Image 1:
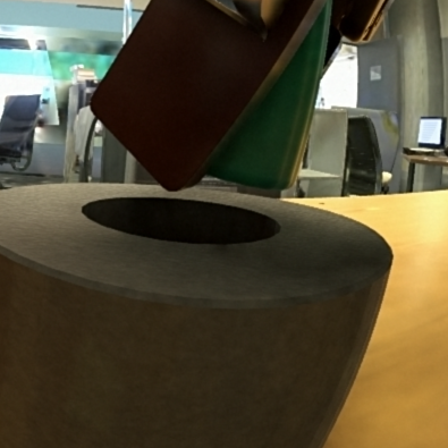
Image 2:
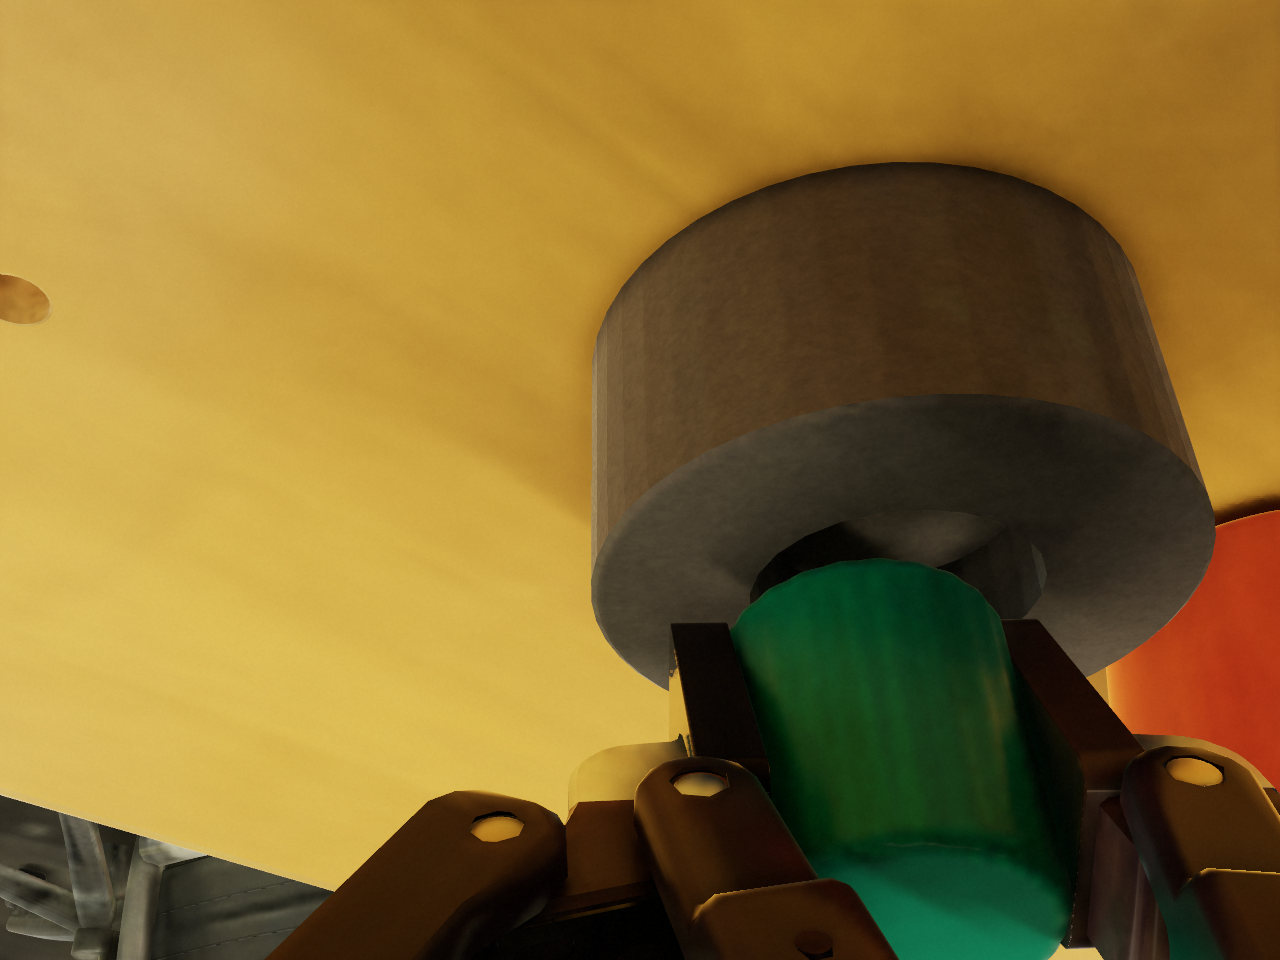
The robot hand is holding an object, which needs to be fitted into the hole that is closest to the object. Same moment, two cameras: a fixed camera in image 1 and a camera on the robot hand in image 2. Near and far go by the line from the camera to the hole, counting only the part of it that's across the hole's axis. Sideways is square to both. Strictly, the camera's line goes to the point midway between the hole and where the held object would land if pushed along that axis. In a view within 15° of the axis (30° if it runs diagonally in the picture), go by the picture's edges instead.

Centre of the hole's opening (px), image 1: [181, 215]
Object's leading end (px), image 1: [209, 162]
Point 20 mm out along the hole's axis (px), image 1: [191, 104]
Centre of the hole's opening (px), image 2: [896, 594]
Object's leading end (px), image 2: [859, 653]
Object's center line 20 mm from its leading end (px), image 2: [884, 788]
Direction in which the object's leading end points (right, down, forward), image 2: [-0.01, -0.65, 0.76]
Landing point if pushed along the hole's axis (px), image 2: [850, 585]
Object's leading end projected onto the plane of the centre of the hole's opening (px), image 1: [203, 212]
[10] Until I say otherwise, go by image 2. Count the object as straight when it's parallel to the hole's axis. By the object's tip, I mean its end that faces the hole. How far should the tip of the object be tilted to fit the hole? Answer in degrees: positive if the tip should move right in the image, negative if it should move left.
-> +2.4°
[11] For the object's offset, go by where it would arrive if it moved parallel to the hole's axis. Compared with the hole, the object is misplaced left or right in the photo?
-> Left
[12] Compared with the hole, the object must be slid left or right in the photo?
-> Right
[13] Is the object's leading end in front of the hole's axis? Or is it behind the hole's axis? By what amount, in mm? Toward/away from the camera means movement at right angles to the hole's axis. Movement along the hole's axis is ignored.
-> 3.4 mm in front
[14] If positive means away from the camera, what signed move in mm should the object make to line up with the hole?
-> +3.4 mm
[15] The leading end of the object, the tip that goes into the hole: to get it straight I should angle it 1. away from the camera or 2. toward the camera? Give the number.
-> 2
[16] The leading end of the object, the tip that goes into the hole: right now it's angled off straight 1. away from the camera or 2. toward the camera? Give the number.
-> 1
